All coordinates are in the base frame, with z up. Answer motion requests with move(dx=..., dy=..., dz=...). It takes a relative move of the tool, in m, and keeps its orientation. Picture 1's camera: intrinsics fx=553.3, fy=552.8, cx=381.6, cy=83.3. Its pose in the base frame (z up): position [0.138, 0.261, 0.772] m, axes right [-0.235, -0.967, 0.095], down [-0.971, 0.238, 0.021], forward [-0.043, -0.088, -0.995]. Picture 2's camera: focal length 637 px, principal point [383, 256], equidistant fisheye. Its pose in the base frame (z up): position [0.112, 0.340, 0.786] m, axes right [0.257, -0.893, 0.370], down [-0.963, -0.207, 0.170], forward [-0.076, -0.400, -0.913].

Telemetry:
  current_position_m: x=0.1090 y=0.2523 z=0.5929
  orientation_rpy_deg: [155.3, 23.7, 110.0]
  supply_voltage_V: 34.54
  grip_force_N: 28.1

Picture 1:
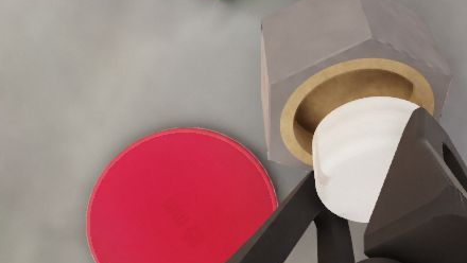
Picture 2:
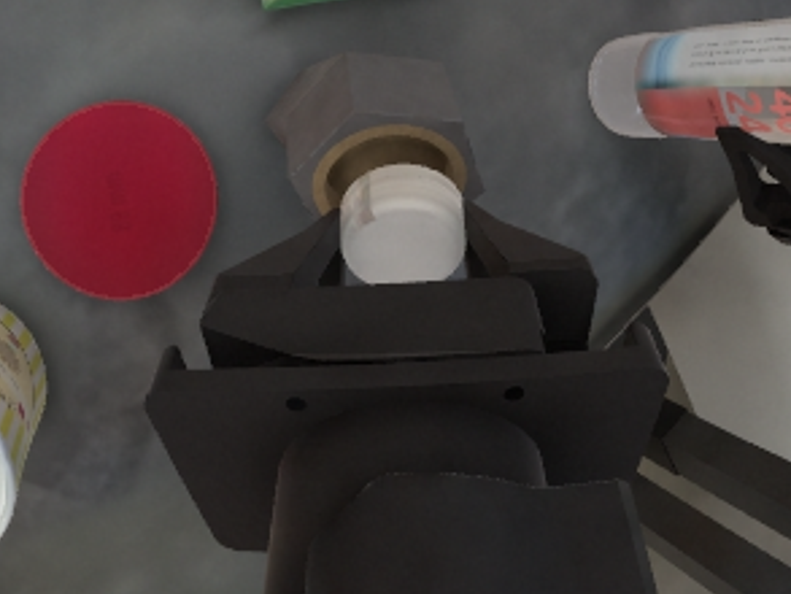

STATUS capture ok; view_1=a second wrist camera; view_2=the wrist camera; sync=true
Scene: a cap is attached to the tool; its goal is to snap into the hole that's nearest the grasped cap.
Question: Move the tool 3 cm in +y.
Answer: move(dx=0.0000, dy=0.0300, dz=0.0000)
